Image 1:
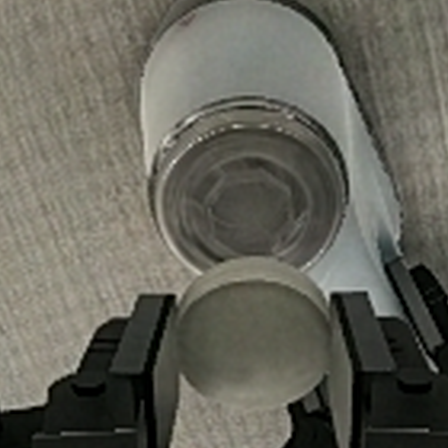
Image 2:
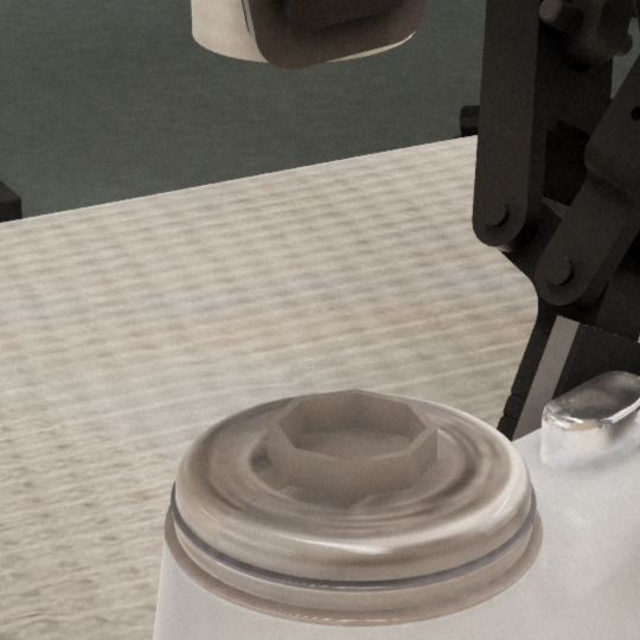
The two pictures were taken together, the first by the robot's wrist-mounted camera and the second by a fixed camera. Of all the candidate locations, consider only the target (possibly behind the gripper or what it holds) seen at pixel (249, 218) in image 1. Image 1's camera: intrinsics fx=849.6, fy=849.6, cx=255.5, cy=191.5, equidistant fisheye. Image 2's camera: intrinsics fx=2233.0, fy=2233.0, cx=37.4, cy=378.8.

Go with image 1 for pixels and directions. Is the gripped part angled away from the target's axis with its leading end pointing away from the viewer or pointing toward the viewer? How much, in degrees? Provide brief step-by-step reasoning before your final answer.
Leading end at (253, 325)
10 mm back along its center line: (253, 354)
If it were straight, that would be at (254, 355)
The difference has a component of 0.4 px toward the viewer
At about 4.41 px/mm, that's 0.4 / 4.41 = 0.1 mm
Its back end leans asin(0.1 / 10) = 1° that way, so its leading end points away from the viewer
Answer: away, 1°

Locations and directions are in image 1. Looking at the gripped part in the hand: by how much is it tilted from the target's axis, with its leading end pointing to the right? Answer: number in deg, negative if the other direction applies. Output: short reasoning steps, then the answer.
Leading end at (253, 325)
10 mm back along its center line: (253, 354)
If it were straight, that would be at (254, 355)
The difference has a component of 0.8 px to the left
At about 5.44 px/mm, that's 0.8 / 5.44 = 0.1 mm
Its back end leans asin(0.1 / 10) = 1° that way, so its leading end points to the right
Answer: +1

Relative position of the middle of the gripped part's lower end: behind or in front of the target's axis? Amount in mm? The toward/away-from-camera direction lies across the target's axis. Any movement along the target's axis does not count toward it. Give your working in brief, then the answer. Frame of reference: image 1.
Image 1: leading end at (253, 325), target at (249, 218)
Image 2: leading end at (303, 27), target at (351, 425)
Let g be the gap along the axis, d the offset away from image 1's camera, and s the offset to the right in image 1
s ≈ 0.0 mm
In image 1 it looks 20.7 mm out along the axis: 0.44 g + 0.9 d = 20.7
In image 2 it looks 53.9 mm out along the axis: 0.89 g + 0.11 d + 0.44 s = 53.9
Solving: g = 61.4 mm, d = -7.0 mm
Answer: in front, 7.0 mm
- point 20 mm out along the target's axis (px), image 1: (250, 255)
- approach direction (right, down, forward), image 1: [-0.02, -0.41, 0.91]
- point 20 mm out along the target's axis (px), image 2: (352, 301)
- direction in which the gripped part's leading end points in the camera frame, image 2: [0.06, 0.89, 0.44]
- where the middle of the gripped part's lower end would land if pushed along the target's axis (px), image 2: (305, 430)
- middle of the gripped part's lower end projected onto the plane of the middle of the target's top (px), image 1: (248, 194)

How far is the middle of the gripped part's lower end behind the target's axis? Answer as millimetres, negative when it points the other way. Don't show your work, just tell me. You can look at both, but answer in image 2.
-1.6

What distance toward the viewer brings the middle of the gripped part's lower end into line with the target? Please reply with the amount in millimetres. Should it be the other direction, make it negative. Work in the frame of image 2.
-1.6
